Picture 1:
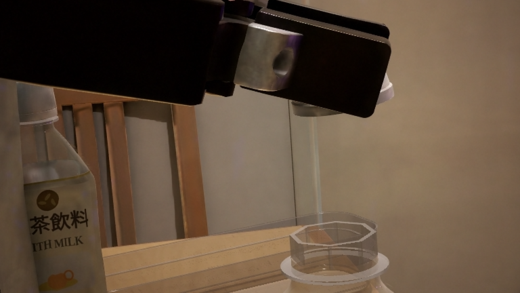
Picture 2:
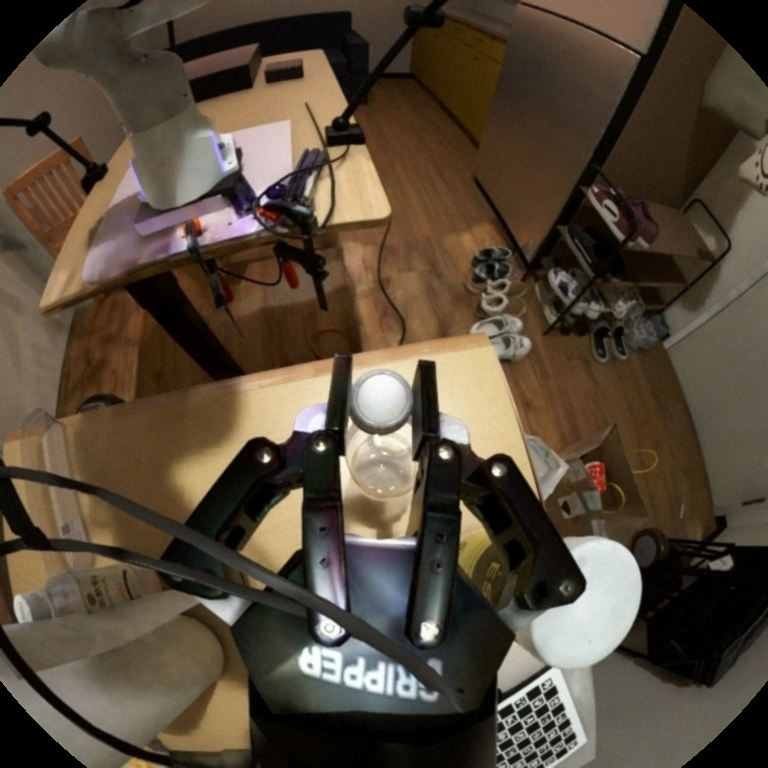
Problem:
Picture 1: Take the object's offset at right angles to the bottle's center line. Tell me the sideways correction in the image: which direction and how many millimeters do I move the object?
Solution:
Left, 5.3 mm
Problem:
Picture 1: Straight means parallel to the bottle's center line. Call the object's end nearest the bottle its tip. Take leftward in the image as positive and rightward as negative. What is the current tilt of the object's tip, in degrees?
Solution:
-8°
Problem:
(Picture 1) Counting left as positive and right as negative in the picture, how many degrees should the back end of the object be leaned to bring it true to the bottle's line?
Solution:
-8°
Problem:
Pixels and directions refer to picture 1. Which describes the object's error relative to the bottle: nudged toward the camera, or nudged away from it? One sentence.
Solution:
It's nudged away from the camera.
